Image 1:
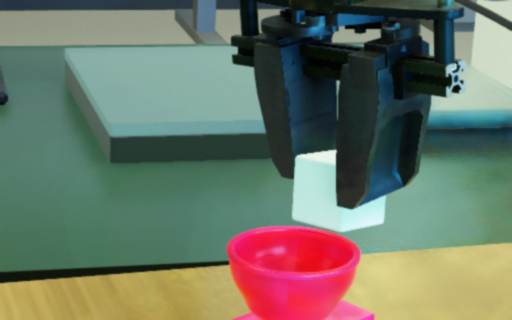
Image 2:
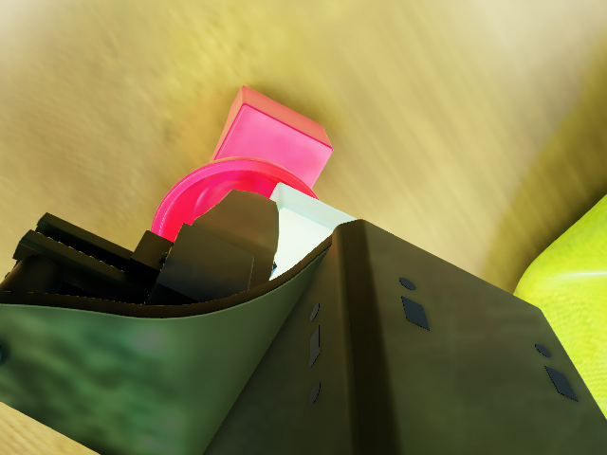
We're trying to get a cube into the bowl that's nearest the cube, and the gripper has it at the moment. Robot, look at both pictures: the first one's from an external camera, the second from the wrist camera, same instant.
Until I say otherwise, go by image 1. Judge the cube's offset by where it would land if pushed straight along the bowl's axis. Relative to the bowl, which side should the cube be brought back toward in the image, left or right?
Left

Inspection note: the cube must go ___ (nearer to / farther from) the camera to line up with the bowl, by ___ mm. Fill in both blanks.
Nearer to, 2 mm

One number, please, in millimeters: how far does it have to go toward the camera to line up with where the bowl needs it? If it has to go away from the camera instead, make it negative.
+2 mm

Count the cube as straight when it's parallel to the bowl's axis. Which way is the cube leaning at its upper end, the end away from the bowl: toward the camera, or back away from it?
Back away from it
